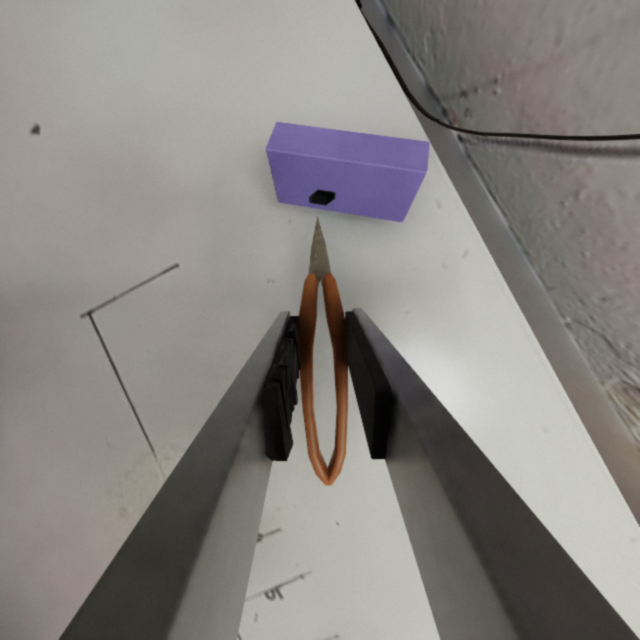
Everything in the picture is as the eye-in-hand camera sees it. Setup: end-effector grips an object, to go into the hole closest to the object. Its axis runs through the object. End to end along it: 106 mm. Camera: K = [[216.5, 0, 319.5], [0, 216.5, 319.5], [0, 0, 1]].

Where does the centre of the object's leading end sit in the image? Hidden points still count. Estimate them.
(317, 216)

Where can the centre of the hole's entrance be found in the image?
(321, 197)

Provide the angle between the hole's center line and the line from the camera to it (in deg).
44°

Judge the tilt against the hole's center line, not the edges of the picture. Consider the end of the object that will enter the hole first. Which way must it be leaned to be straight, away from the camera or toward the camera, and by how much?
Away from the camera, 8°

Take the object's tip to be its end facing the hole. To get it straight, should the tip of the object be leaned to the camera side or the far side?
Lean it 8° to the far side.

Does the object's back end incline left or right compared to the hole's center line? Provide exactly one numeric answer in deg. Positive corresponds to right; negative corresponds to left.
16

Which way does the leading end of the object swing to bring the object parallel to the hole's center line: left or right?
Right

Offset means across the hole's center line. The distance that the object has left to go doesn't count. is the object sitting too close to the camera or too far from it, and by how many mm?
too close to the camera, 1.6 mm

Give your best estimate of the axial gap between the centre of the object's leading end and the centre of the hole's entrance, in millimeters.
12.5 mm

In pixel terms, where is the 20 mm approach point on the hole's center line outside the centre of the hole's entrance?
(312, 233)

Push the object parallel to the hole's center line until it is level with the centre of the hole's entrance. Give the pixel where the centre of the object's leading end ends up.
(323, 195)

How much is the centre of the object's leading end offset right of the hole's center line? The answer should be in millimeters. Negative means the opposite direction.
0.2

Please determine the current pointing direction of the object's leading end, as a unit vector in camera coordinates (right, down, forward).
[-0.04, -0.99, 0.12]
